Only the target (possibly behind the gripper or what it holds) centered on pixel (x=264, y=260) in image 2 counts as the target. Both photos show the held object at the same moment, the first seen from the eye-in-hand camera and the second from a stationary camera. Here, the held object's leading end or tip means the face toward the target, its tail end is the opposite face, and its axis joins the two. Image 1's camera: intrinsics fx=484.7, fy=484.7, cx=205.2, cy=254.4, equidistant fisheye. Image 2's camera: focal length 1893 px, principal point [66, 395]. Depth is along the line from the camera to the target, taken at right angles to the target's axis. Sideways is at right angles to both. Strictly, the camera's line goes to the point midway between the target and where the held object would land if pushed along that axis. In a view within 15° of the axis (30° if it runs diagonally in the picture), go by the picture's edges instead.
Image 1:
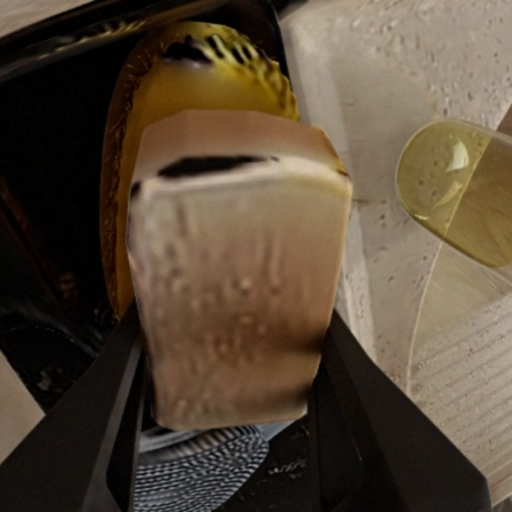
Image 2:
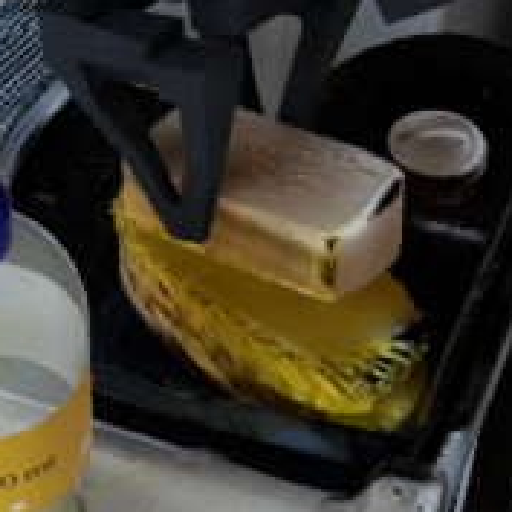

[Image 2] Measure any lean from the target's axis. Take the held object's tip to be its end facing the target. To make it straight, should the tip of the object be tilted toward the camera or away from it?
The tip should be tilted 18.3° away from the camera.

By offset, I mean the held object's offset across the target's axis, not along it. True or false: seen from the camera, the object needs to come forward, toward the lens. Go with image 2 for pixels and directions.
False
